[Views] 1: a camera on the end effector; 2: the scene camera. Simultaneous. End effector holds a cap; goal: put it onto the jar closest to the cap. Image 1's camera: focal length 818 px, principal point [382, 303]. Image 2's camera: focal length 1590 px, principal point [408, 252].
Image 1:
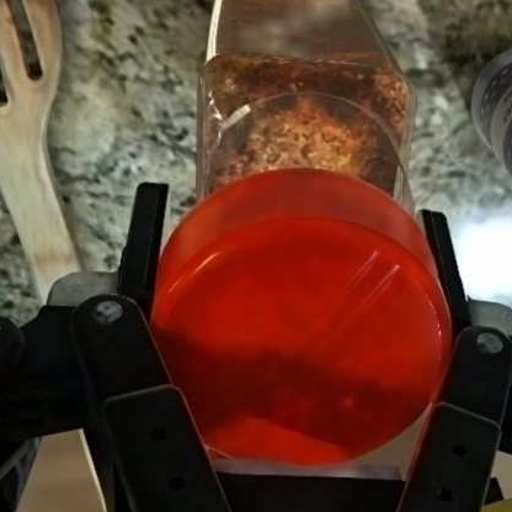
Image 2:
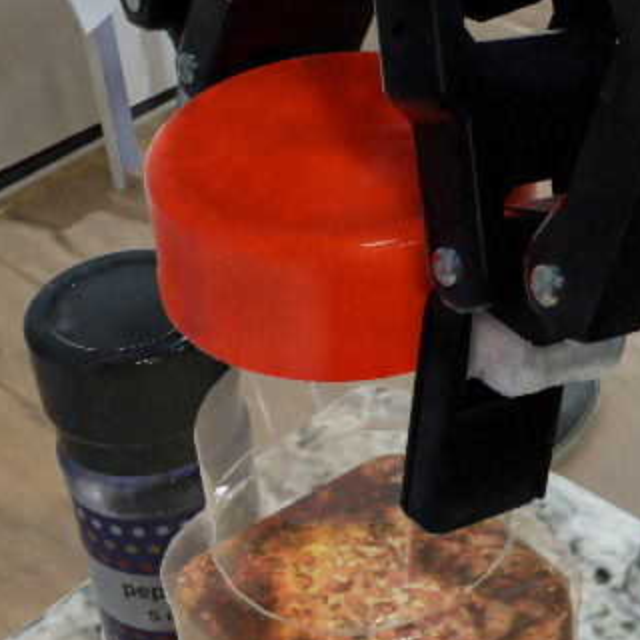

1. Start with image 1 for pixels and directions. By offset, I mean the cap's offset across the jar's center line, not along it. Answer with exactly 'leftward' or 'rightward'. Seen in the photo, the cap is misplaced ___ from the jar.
leftward

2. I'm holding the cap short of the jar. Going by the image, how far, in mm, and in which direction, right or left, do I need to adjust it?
4 mm, right

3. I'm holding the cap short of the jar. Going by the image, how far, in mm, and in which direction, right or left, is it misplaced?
4 mm, left
